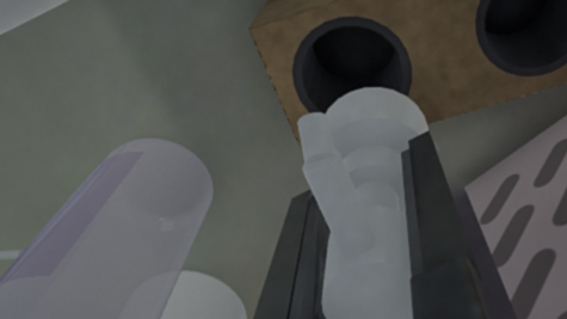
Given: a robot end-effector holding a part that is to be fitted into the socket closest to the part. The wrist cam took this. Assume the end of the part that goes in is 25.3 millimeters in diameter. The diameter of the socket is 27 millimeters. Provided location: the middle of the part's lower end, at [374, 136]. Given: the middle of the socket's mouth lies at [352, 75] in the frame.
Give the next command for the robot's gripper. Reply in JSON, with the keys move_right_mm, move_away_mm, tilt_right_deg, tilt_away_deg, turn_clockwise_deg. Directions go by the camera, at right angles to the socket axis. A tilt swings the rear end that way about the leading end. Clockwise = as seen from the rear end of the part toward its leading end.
{"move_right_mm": -5.2, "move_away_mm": -6.0, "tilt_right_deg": 1, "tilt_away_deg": 1, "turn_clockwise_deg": 0}

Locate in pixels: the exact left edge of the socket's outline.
[300, 75]

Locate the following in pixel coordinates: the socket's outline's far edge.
[353, 122]

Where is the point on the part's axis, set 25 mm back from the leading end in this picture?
[373, 196]

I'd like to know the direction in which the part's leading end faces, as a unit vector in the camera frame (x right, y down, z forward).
[-0.03, -0.39, 0.92]

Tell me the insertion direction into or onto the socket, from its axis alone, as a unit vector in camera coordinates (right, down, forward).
[-0.06, -0.40, 0.92]

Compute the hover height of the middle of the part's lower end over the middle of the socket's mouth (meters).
0.0232

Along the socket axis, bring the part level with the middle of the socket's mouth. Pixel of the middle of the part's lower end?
[372, 96]

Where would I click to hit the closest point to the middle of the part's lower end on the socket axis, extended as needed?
[351, 112]

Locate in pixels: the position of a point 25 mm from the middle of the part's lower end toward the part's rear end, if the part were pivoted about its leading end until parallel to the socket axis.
[377, 197]
